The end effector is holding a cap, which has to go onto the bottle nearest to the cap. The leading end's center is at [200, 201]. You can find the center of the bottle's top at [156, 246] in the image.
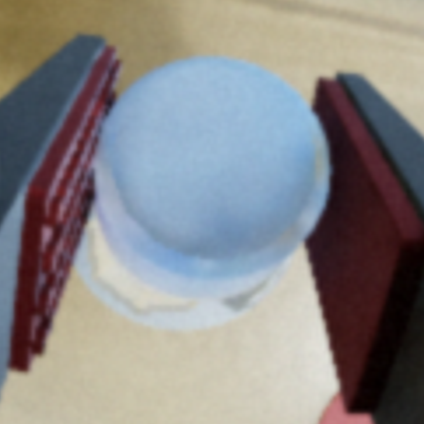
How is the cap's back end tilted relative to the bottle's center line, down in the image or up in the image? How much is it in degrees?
up, 19°
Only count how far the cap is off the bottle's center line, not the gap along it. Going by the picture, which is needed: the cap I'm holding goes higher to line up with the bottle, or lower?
lower
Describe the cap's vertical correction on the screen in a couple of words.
Move it down
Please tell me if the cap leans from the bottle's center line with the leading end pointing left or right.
left
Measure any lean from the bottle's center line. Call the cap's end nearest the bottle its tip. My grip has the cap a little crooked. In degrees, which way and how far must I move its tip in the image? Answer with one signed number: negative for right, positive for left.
-7°
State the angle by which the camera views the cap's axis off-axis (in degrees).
15°
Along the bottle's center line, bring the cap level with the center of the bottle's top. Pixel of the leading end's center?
[204, 193]
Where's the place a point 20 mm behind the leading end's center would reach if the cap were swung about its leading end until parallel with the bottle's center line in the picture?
[194, 213]
